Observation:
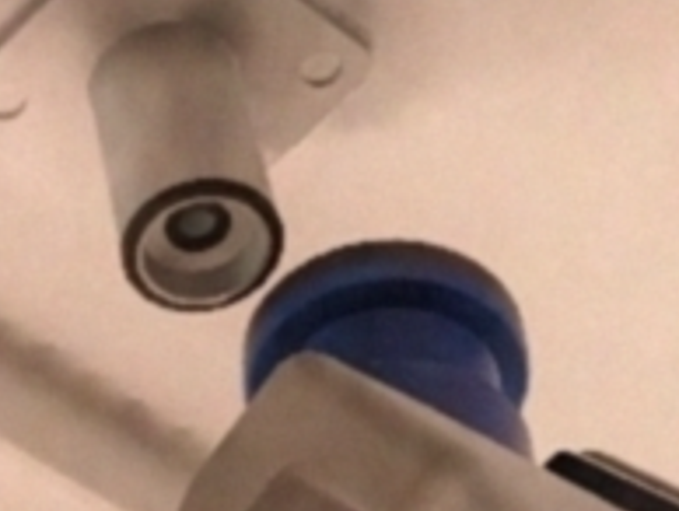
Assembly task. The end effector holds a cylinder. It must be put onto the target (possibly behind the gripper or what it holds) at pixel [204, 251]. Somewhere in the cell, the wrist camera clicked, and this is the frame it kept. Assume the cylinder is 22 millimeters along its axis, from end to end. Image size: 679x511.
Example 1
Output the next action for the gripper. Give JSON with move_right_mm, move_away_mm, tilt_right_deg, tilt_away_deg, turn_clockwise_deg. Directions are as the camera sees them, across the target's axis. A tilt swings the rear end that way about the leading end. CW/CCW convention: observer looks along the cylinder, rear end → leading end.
{"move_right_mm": -7.5, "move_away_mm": -7.0, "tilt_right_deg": 7, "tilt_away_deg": 2, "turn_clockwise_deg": 0}
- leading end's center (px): [383, 346]
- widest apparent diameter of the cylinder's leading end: 284 px
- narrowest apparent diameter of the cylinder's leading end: 219 px
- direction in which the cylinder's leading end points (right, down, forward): [-0.11, -0.53, 0.84]
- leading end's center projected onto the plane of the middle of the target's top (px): [373, 312]
